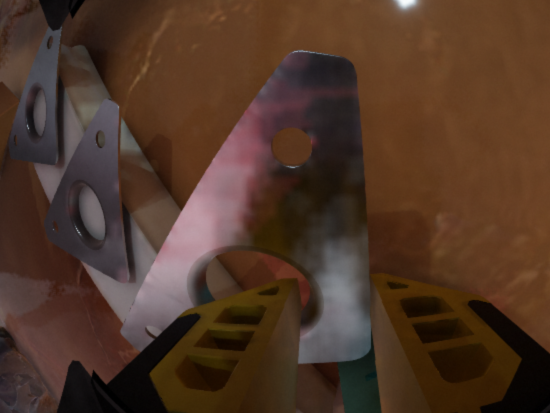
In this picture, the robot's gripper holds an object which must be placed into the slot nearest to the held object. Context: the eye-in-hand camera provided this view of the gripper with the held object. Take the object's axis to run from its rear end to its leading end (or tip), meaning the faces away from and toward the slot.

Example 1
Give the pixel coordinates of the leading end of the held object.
(364, 354)
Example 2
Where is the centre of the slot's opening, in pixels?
(393, 365)
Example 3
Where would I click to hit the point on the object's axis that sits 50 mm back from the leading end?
(246, 296)
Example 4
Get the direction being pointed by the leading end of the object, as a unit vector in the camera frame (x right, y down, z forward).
[0.79, 0.57, 0.24]
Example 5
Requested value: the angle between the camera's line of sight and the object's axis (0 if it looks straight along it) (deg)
52°
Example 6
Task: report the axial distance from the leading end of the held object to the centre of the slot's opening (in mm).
17 mm
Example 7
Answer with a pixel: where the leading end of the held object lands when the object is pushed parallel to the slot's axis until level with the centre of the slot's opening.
(388, 363)
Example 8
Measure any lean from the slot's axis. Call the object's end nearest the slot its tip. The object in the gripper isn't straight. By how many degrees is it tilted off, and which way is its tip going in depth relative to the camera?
12°, tip toward the camera
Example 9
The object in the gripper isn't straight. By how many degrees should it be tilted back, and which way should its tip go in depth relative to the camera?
12°, tip away from the camera
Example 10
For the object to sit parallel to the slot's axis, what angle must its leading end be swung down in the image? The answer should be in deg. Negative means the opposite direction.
-1
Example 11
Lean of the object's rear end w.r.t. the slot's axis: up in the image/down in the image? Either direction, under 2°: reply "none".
none
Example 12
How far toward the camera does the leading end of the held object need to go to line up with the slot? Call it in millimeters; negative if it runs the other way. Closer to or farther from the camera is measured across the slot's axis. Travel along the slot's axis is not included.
+3
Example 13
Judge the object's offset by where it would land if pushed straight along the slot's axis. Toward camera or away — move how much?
3 mm toward the camera.
